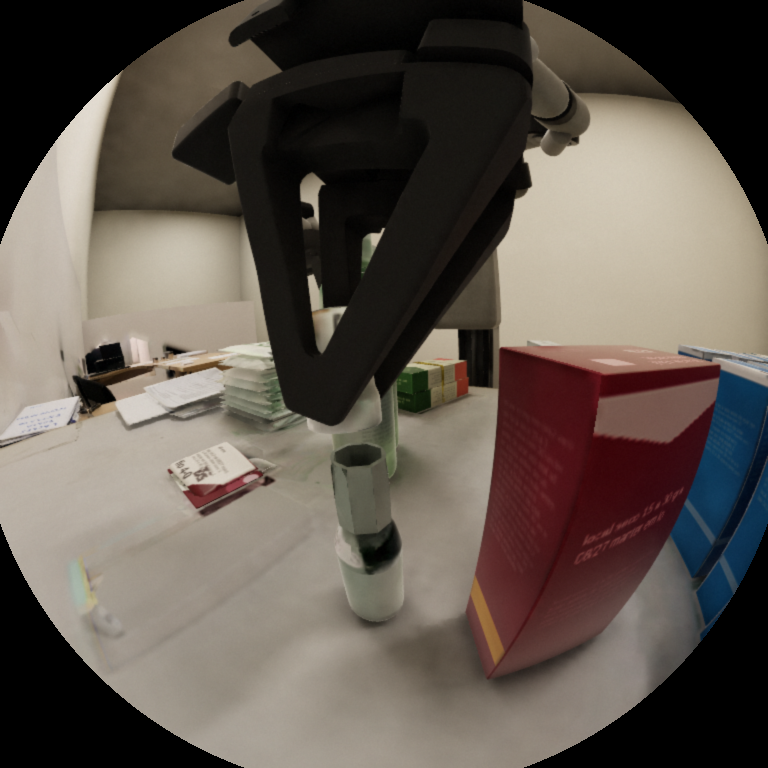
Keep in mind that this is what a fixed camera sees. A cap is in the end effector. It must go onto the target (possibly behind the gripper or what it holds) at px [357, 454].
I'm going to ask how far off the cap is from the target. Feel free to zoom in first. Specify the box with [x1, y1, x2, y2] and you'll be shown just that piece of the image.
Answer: [210, 230, 500, 520]
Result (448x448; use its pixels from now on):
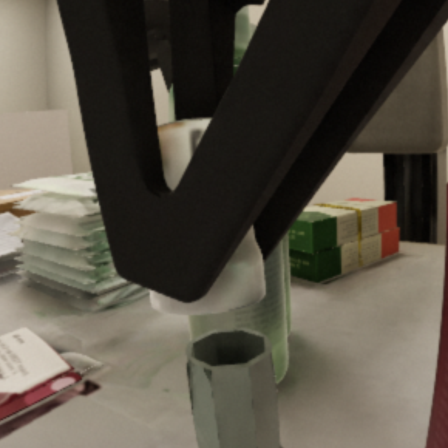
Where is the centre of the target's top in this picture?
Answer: (228, 347)
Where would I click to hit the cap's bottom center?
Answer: (208, 300)
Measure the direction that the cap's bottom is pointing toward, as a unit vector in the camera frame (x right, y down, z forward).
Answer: [0.09, 0.99, 0.06]
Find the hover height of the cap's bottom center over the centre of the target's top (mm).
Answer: 10
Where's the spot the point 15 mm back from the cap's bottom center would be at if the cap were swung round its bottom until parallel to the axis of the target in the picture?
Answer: (200, 215)
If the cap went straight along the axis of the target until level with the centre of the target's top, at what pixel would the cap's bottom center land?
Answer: (214, 351)
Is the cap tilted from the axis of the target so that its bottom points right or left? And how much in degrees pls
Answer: 1 degree right
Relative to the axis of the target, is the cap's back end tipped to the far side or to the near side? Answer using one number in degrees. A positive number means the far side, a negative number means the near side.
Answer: 9
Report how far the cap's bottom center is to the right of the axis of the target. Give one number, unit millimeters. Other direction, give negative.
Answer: -3
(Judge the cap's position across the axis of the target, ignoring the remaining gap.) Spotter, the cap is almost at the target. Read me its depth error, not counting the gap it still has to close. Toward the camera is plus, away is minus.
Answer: +1 mm
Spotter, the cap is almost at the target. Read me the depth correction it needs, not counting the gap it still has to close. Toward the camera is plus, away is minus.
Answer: -1 mm
